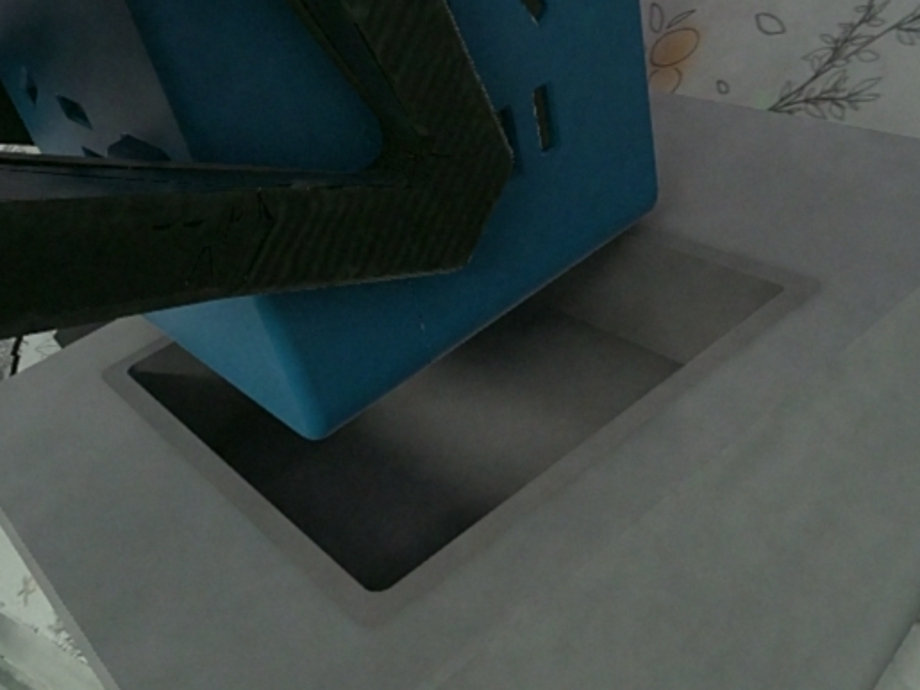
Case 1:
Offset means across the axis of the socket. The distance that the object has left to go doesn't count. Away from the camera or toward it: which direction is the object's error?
Away from the camera.
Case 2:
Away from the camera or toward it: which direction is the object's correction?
Toward the camera.
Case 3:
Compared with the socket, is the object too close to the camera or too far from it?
Too far
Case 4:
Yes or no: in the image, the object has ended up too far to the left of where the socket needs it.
Yes
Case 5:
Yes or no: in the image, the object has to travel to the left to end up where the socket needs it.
No
